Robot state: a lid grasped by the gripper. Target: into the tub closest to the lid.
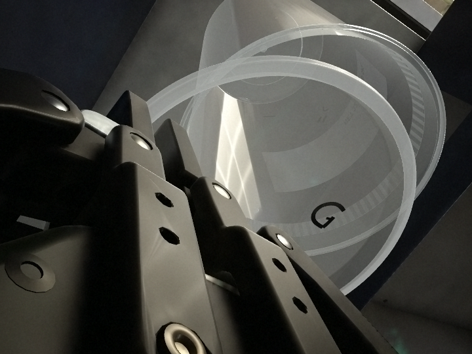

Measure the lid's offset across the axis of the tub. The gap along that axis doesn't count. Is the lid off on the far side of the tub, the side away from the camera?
No
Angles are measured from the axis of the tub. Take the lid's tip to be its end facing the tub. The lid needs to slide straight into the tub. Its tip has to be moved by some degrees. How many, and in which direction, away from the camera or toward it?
3 degrees, toward the camera.
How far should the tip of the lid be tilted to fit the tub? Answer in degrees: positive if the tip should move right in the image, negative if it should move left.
+5°
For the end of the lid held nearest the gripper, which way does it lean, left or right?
right
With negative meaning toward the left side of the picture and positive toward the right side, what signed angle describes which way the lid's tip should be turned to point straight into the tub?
+5°
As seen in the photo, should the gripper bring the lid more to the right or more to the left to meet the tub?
It should bring it more to the right.
